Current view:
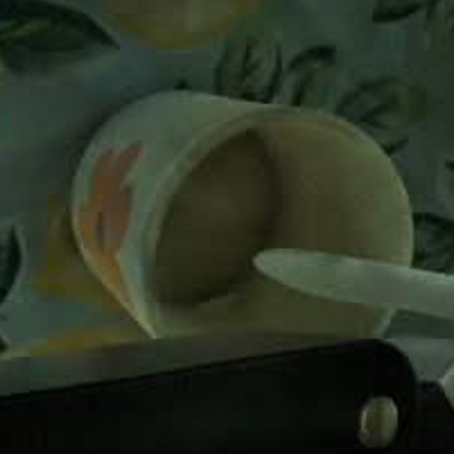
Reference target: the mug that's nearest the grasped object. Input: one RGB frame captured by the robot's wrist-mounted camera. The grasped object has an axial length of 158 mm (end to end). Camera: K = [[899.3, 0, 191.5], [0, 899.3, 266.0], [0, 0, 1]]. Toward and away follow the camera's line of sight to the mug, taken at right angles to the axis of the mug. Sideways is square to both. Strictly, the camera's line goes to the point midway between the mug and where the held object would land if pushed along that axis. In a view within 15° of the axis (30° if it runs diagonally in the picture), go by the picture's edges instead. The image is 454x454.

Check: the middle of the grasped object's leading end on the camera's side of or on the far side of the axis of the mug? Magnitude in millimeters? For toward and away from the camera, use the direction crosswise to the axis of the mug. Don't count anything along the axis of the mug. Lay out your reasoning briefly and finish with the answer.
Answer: Leading end at (256, 263), mug at (285, 259)
Gap along the axis ≈ 9.7 mm
Pushed straight in, it lands at (243, 255)
Its miss has a component of 39.4 px towards the camera
Scale that way ≈ 3.27 px/mm
Offset = 39.4 / 3.27 = 12.0 mm
Final answer: 12.0 mm to the camera's side
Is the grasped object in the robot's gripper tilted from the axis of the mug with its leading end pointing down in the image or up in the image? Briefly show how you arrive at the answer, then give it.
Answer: Leading end at (256, 263)
50 mm back along its center line: (359, 279)
If it were straight, that would be at (347, 314)
The difference has a component of 36.2 px up in the image
At about 4.75 px/mm, that's 36.2 / 4.75 = 7.6 mm
Its rear end leans asin(7.6 / 50) = 9° that way, so its leading end points down in the image
Final answer: down
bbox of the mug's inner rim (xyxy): [155, 122, 404, 387]
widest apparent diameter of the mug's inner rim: 274 px
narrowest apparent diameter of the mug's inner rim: 242 px
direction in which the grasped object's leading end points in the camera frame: [-0.37, -0.07, 0.93]
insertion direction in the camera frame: [-0.32, -0.22, 0.92]
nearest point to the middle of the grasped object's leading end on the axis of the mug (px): (300, 266)
